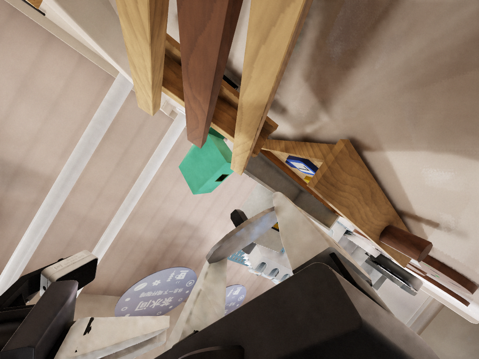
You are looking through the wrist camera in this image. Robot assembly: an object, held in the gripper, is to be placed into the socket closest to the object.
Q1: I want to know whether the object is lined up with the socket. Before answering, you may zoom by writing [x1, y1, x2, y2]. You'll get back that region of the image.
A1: [160, 160, 260, 260]
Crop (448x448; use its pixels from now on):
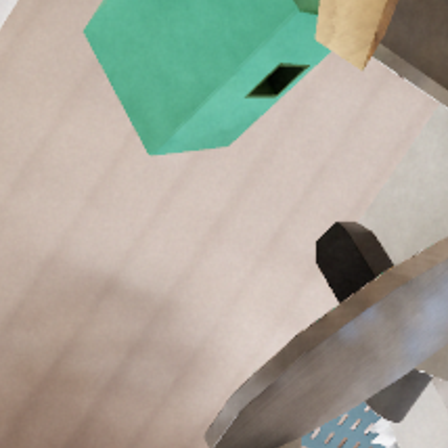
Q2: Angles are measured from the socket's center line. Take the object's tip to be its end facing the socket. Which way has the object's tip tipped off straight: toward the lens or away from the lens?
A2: Away from the lens, by 13°.
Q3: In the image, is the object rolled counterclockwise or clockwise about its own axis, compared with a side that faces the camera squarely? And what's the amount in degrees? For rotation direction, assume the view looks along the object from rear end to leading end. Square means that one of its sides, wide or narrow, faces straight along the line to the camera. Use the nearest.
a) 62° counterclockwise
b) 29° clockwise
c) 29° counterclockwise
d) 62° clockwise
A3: c
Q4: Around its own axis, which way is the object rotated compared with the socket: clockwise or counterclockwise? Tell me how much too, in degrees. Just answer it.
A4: clockwise, 3°
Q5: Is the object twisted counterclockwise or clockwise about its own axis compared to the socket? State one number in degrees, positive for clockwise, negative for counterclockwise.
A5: +3
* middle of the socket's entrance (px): [277, 81]
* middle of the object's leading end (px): [335, 231]
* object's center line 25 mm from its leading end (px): [400, 338]
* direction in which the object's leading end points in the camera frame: [-0.51, -0.70, 0.50]
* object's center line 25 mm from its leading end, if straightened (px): [401, 339]
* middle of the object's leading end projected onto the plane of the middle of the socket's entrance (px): [252, 96]
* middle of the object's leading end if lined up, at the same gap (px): [361, 213]
